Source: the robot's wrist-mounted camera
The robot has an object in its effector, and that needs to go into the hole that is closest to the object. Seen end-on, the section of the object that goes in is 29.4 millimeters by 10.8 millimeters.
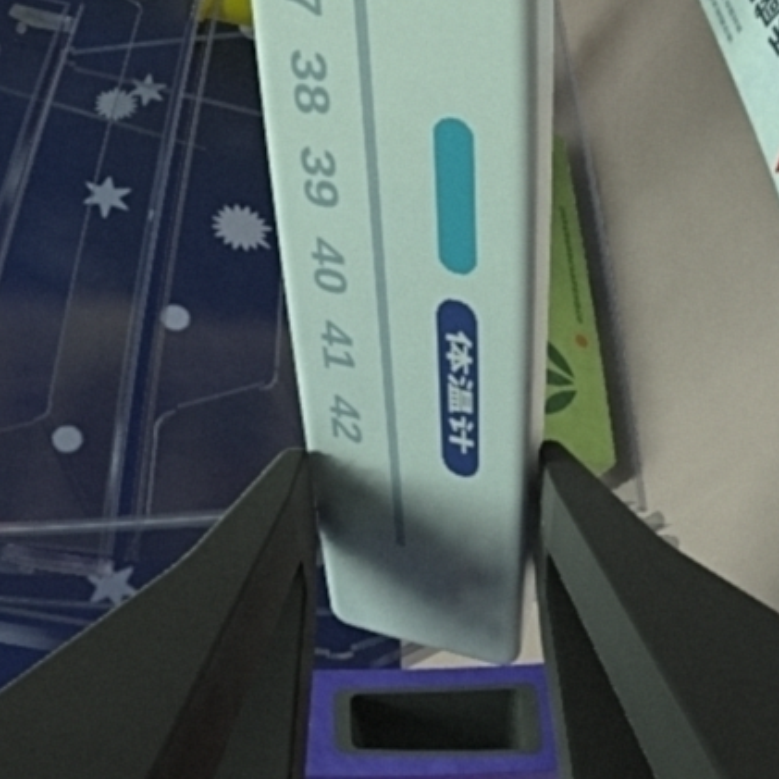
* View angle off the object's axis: 40.6 degrees
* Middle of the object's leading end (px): x=432, y=628
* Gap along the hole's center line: 29 mm
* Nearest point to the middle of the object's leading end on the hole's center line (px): x=432, y=656
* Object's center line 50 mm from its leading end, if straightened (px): x=420, y=419

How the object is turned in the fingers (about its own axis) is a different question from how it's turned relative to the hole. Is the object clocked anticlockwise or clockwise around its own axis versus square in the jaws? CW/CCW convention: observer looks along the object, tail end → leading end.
Clockwise

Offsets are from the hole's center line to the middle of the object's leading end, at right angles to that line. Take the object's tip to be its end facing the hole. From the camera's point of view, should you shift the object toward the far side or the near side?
The near side

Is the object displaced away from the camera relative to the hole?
Yes

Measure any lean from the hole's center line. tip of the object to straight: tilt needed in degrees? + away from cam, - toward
+14.8°

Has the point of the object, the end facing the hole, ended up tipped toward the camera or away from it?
Toward the camera
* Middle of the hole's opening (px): x=436, y=722
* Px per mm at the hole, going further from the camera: 5.3

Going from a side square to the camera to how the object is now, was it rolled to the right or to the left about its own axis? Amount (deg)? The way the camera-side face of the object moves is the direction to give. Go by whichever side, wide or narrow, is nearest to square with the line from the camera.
Left, 19.7 degrees
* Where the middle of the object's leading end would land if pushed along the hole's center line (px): x=436, y=697

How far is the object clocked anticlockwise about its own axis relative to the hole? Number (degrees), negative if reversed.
-18.7

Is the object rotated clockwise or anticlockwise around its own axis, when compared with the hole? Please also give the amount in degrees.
Clockwise, 18.7 degrees
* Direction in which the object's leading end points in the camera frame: [0.05, 0.87, 0.50]
